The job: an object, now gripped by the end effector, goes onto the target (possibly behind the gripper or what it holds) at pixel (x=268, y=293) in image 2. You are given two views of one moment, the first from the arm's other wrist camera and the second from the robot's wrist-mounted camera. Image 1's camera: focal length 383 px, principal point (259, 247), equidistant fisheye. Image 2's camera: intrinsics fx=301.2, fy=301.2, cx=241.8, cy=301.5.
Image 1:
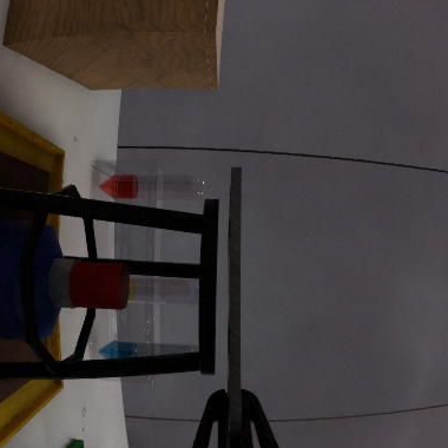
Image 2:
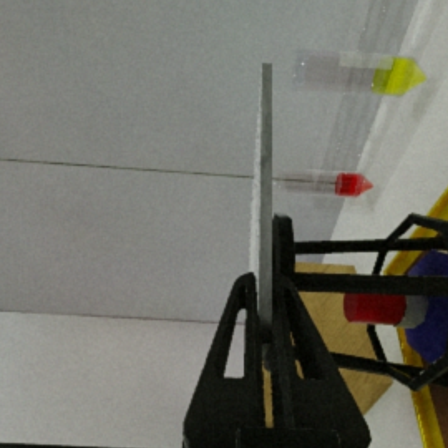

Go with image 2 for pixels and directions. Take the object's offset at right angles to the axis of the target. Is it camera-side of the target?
Yes.
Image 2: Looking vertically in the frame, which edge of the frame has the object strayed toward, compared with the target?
The top edge
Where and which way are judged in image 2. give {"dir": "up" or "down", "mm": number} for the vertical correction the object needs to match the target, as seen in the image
{"dir": "down", "mm": 22.7}
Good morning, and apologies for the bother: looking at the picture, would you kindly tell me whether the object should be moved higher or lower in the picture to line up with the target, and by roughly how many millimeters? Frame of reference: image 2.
Lower, by 22.7 mm
